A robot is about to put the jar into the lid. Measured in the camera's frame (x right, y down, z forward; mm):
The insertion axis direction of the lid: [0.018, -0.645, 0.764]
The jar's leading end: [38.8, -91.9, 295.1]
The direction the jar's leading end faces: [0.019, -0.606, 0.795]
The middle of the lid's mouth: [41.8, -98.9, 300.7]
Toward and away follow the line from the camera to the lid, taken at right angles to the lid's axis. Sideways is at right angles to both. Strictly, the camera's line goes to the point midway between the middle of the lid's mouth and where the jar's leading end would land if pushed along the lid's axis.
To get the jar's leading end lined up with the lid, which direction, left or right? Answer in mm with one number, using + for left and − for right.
-3.2
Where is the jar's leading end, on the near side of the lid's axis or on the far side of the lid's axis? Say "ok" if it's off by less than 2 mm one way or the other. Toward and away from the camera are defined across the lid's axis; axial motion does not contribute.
ok
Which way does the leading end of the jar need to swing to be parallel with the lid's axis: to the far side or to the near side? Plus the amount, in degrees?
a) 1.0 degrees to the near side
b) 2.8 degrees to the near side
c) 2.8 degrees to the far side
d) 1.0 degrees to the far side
b
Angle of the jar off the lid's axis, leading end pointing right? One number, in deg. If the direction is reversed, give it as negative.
-0.7
